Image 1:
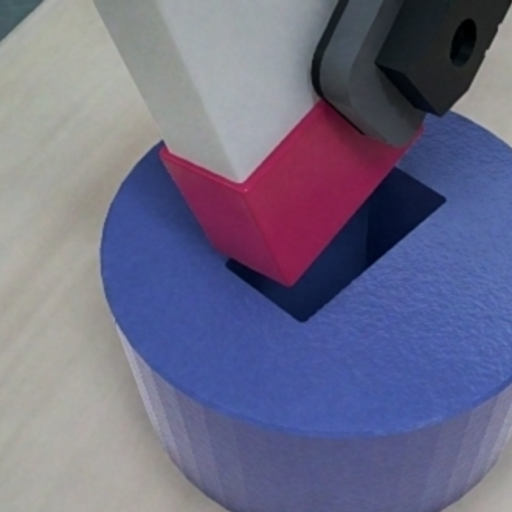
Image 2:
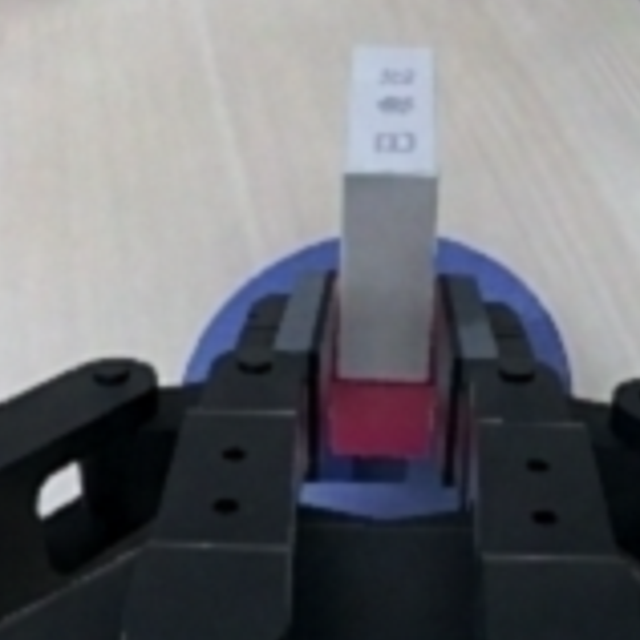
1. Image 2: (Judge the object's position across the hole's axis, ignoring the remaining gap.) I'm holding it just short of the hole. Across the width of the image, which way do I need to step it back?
To the left.

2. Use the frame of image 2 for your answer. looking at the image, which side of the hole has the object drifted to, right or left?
right

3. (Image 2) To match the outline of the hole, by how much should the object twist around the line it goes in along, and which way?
Clockwise, 3.8°.

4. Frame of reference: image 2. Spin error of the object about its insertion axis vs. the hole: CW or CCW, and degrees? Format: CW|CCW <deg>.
CCW 3.8

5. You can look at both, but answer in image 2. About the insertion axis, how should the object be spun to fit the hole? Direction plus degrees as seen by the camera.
CW 3.8°

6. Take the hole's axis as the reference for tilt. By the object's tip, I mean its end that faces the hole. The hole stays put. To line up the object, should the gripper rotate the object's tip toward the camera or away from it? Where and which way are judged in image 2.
Rotate the tip 7.5° away from the camera.

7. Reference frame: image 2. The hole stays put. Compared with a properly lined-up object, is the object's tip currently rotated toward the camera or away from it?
The tip is rotated 7.5° toward the camera.

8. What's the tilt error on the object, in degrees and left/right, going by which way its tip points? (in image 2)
13.3° left

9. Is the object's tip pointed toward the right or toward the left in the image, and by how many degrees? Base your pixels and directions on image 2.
Toward the left, 13.3°

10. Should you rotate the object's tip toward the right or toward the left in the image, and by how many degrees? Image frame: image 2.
Toward the right, 13.3°
